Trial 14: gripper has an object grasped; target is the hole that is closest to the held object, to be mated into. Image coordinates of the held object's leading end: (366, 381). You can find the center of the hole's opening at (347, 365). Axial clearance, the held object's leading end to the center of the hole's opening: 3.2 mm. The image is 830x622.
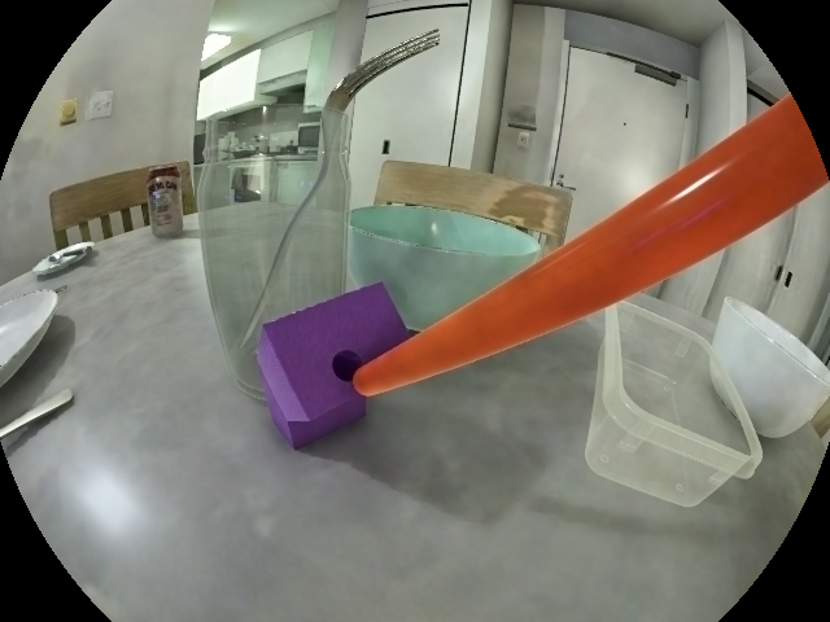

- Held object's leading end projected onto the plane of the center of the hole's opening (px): (362, 382)
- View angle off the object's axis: 23°

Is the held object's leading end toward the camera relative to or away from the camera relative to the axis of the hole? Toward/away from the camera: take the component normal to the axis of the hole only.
Away

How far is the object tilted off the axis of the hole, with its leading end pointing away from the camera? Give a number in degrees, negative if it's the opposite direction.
0
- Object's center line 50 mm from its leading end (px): (501, 318)

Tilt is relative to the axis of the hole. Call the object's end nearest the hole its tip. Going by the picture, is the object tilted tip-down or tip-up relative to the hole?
tip-down

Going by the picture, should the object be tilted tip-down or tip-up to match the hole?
tip-up
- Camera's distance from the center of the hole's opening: 8.5 cm
